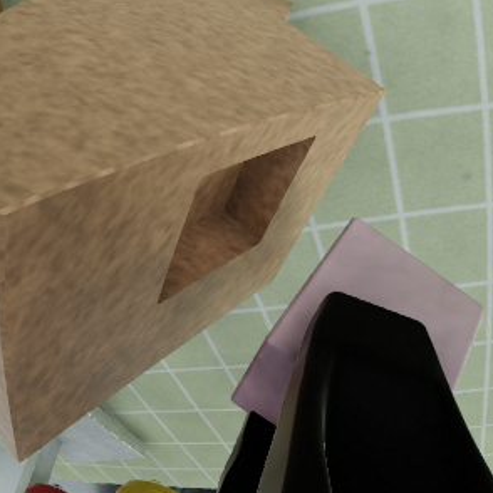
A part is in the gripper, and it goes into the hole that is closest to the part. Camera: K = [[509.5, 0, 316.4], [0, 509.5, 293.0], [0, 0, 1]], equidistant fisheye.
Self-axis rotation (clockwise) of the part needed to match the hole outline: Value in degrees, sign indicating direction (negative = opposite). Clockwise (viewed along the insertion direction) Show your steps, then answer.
Across its leading end, its midline runs from (243, 374) to (326, 257)
Matched to the hole, that would run from (248, 365) to (320, 268)
So it's rolled about 13° counterclockwise
So: 13
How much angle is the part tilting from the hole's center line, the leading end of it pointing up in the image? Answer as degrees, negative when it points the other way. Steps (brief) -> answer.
Leading end at (288, 311)
10 mm back along its center line: (328, 338)
If it were straight, that would be at (324, 343)
The difference has a component of 6.4 px up in the image
At about 4.83 px/mm, that's 6.4 / 4.83 = 1.3 mm
Its rear end leans asin(1.3 / 10) = 7° that way, so its leading end points down in the image
So: -7
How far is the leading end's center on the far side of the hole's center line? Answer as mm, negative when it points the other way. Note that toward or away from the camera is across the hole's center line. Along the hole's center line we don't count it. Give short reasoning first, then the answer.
Leading end at (288, 311), hole at (236, 217)
Gap along the axis ≈ 24.5 mm
Pushed straight in, it lands at (207, 236)
Its miss has a component of 9.1 px closer to the camera
Scale that way ≈ 1.59 px/mm
Offset = 9.1 / 1.59 = 5.7 mm
So: -5.7
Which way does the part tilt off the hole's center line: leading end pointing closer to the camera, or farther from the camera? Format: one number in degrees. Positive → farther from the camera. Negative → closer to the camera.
-8
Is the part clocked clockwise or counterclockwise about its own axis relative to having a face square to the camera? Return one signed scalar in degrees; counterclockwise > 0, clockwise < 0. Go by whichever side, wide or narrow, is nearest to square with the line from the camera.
-32
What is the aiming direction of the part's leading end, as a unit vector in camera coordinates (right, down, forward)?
[-0.82, -0.57, 0.00]
